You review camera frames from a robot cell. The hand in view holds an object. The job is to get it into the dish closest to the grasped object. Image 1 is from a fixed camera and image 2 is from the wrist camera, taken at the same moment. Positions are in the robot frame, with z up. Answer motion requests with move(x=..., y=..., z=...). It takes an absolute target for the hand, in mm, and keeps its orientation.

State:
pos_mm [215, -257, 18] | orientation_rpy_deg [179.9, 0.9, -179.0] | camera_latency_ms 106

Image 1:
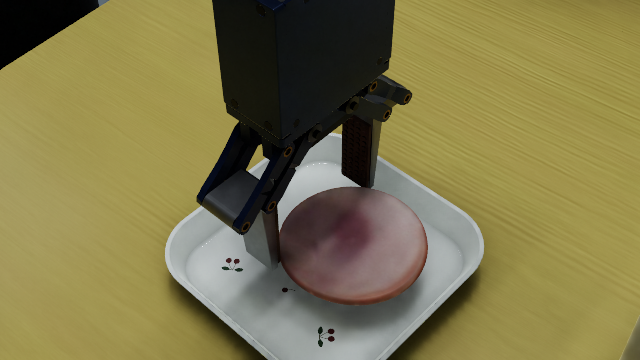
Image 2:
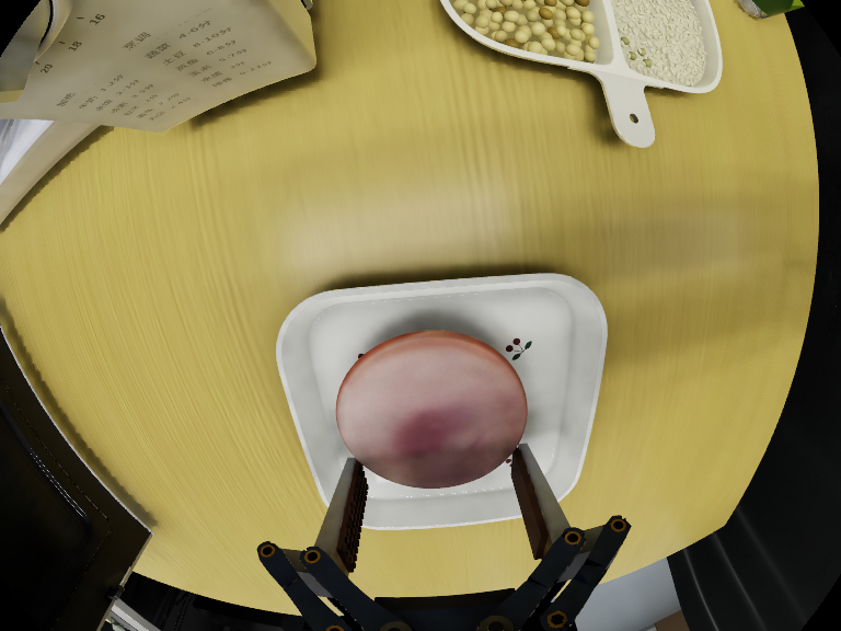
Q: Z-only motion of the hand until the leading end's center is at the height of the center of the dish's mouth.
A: move(x=215, y=-257, z=13)
